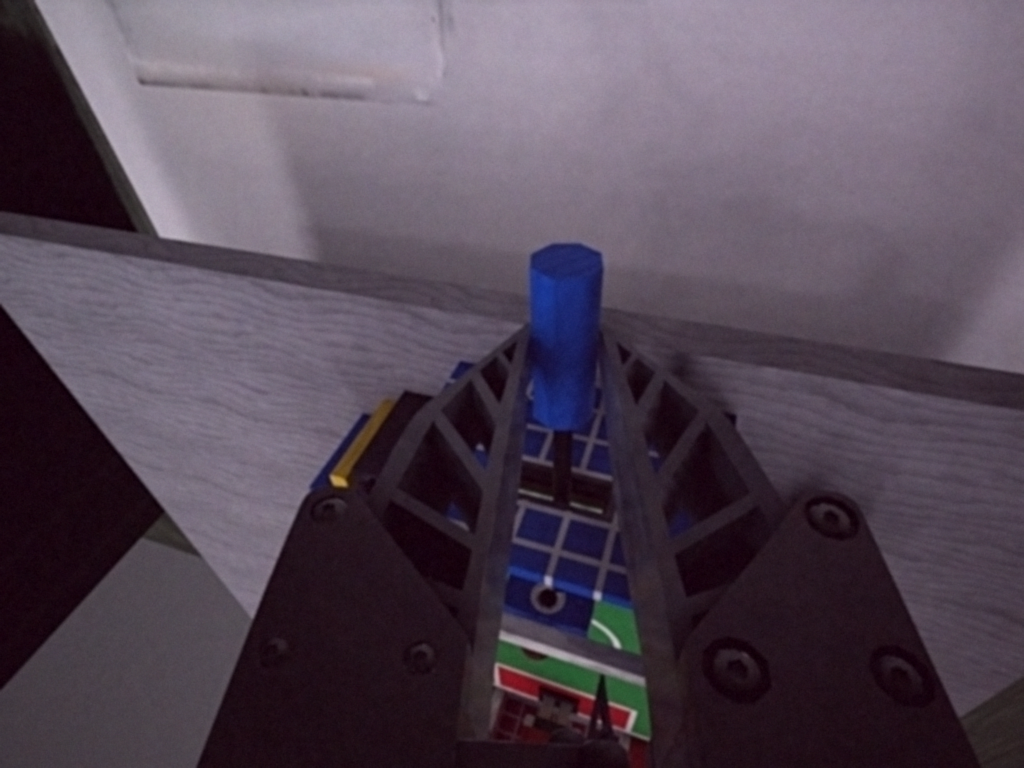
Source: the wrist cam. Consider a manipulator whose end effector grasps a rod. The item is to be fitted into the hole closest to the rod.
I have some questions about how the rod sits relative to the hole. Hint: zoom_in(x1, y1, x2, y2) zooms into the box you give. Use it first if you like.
zoom_in(490, 550, 590, 650)
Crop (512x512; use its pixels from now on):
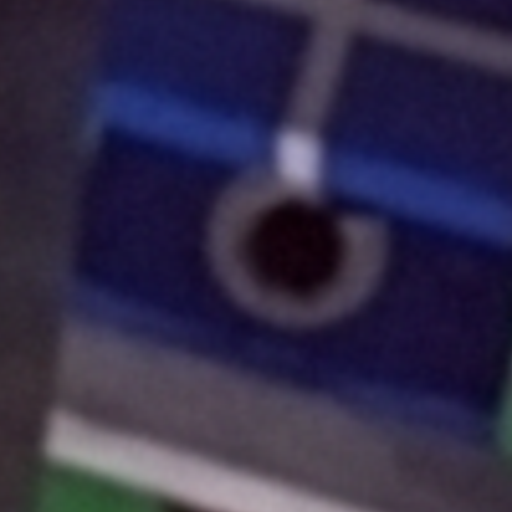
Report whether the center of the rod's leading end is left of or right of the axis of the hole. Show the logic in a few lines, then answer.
Leading end at (357, 201), hole at (298, 239)
Gap along the axis ≈ 9.3 mm
Pushed straight in, it lands at (354, 268)
Its miss has a component of 57.2 px right
Scale that way ≈ 14.71 px/mm
Offset = 57.2 / 14.71 = 3.9 mm
Final answer: right
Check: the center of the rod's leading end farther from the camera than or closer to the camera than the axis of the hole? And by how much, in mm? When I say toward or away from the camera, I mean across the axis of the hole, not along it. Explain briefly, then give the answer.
Leading end at (357, 201), hole at (298, 239)
Gap along the axis ≈ 9.3 mm
Pushed straight in, it lands at (354, 268)
Its miss has a component of 25.3 px closer to the camera
Scale that way ≈ 14.03 px/mm
Offset = 25.3 / 14.03 = 1.8 mm
Final answer: closer, 1.8 mm
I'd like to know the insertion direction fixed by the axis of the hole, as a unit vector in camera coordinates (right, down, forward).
[0.04, 0.73, 0.68]
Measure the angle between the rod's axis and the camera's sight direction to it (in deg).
29°
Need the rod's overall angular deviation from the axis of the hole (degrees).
2°
